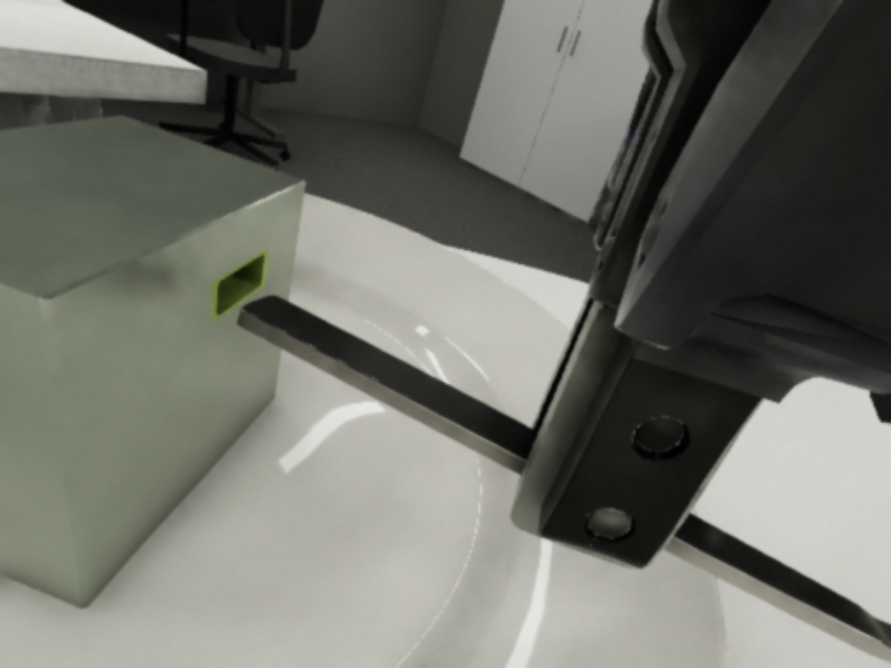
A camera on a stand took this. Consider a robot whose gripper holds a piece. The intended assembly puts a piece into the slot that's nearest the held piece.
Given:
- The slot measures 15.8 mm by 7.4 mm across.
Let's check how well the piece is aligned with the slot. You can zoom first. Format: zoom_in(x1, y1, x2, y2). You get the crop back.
zoom_in(30, 110, 530, 610)
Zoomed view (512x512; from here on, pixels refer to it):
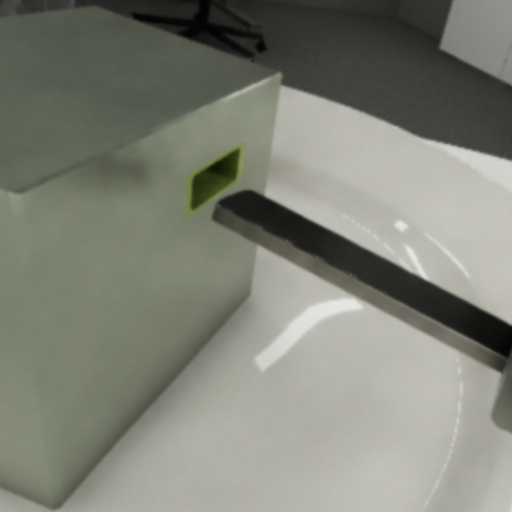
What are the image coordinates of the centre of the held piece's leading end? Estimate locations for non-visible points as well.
[229, 202]
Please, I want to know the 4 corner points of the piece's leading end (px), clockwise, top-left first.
[212, 202], [249, 187], [244, 202], [206, 218]
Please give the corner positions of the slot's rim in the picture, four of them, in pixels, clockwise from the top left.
[192, 176], [240, 146], [236, 179], [190, 212]
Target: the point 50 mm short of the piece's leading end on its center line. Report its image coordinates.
[494, 343]
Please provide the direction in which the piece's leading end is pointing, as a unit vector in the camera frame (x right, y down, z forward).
[-0.89, -0.46, 0.06]
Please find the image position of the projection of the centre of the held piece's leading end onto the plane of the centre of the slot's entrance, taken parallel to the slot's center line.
[186, 186]
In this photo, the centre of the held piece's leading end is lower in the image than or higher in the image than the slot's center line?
lower
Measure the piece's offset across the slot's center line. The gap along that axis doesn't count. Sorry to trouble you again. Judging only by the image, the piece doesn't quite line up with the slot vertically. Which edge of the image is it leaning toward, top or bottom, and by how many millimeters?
Bottom, 3 mm
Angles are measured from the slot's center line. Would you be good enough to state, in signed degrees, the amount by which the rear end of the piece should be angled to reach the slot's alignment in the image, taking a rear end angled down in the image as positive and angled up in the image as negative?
-7°
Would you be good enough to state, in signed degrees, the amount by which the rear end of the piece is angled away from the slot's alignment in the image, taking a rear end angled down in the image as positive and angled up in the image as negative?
+7°
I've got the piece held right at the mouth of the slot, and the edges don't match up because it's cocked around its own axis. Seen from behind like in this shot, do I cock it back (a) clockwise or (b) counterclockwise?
b
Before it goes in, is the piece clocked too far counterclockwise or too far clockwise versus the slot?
clockwise
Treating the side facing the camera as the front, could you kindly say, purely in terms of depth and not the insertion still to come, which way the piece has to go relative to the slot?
Toward the back
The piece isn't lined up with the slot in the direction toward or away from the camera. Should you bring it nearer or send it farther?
Farther
